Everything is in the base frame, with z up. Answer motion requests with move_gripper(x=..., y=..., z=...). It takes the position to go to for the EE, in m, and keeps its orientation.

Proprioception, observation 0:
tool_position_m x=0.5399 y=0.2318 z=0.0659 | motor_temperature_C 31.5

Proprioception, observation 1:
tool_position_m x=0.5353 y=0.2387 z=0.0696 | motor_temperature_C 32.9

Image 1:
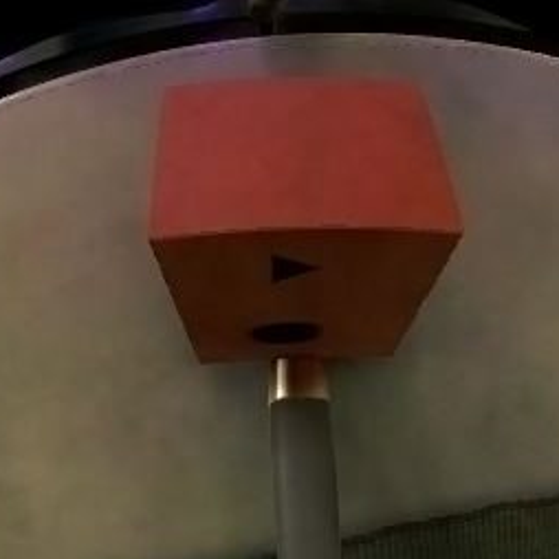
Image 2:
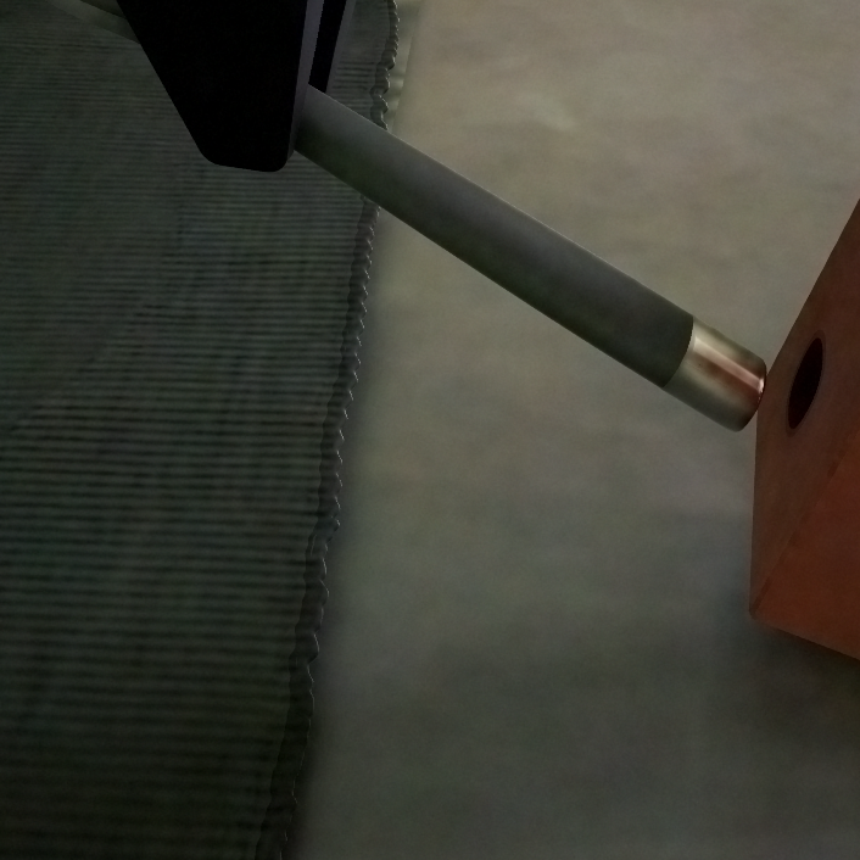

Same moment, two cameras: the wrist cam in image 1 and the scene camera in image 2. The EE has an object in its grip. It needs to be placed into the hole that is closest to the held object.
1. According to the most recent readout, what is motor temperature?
32.9 C

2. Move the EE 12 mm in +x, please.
move_gripper(x=0.5473, y=0.2387, z=0.0696)
